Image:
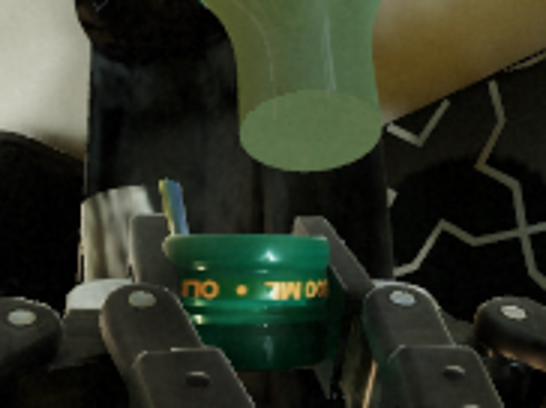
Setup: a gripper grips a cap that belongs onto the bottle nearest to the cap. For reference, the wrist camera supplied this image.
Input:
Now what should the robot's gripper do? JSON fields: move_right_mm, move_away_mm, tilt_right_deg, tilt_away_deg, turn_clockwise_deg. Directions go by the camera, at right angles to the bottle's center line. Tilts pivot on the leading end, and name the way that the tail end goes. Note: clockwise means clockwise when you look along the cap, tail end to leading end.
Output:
{"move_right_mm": 12.5, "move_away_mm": -16.7, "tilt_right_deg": 3, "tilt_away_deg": -26, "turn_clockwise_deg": 0}
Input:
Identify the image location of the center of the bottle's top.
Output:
(311,133)
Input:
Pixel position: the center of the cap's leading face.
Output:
(246,235)
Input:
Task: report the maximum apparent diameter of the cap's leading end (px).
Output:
166 px
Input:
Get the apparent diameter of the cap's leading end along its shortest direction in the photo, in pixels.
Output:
3 px
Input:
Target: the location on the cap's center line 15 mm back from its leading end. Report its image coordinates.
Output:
(245,316)
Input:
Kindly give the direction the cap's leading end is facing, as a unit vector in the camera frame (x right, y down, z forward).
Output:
[0.02, -1.00, 0.05]
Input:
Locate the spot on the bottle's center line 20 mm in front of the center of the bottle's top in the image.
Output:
(318,236)
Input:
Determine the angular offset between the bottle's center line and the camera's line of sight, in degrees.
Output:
56°
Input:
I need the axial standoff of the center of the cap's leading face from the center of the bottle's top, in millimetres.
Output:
10.9 mm
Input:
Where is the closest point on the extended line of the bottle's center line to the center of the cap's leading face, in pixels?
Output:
(315,187)
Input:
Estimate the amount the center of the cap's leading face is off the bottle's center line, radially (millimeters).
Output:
20.8 mm
